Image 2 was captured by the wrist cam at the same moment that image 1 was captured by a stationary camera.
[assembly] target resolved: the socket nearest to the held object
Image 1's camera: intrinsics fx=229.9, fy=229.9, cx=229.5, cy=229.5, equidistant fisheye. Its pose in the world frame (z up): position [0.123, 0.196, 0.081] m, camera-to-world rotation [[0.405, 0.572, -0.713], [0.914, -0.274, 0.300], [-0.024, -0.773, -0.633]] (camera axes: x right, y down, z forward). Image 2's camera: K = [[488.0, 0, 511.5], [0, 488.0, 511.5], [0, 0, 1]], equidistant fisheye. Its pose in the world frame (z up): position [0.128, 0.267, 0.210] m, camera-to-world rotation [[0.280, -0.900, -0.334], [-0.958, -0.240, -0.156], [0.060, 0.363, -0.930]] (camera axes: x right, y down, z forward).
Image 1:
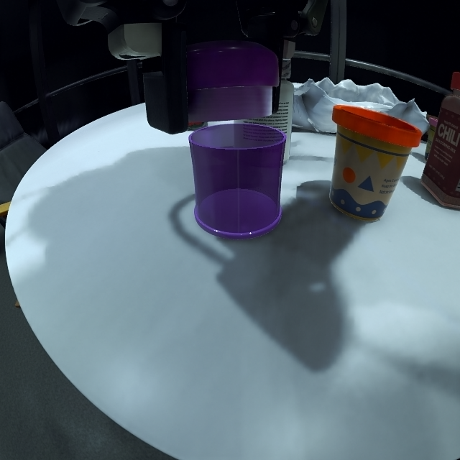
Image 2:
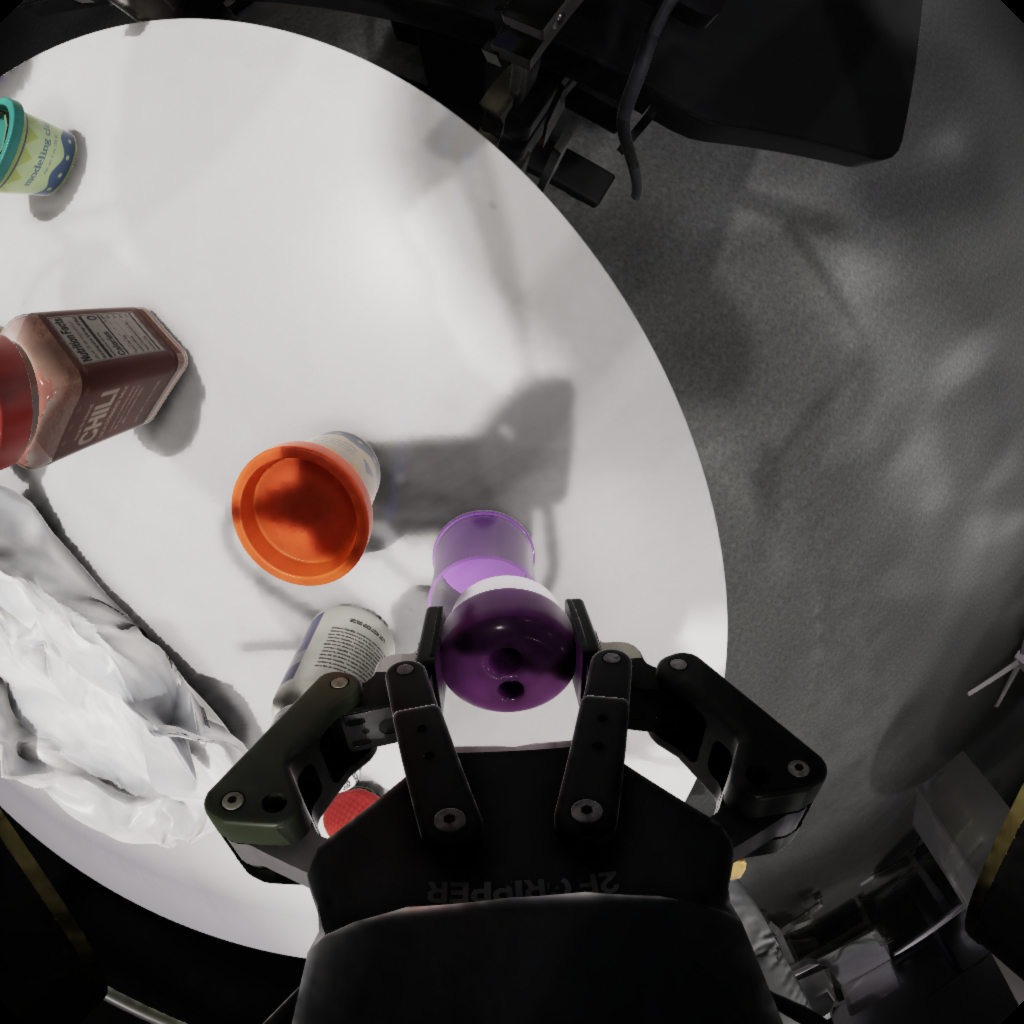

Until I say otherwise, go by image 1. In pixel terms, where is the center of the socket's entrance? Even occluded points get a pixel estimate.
(237, 133)

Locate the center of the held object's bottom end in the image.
(222, 114)

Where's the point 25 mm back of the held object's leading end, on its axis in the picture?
(218, 55)

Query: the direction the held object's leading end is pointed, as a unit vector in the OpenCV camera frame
[0.06, 0.81, 0.58]

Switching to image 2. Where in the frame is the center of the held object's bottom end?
(506, 621)

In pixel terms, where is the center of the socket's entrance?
(484, 606)

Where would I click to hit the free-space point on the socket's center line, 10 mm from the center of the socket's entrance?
(484, 621)

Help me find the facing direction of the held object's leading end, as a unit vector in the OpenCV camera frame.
[-0.04, -0.43, 0.90]

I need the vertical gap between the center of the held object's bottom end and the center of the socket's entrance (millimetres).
10.1 mm

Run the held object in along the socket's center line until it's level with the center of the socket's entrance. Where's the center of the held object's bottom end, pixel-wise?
(504, 606)

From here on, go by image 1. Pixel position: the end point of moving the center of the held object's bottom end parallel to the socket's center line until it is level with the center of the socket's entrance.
(223, 137)

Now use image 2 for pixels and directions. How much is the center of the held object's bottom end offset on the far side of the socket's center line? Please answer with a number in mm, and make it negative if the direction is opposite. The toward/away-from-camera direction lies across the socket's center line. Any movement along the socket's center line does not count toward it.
0.4

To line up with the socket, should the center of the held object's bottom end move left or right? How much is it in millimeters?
left, 7.7 mm

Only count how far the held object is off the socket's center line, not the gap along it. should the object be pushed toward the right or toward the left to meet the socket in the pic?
toward the left

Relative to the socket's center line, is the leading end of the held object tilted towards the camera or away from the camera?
towards

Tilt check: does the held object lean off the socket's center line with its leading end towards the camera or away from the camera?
towards

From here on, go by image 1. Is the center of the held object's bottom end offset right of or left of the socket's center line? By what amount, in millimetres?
left, 6.0 mm

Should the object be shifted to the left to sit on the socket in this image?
No
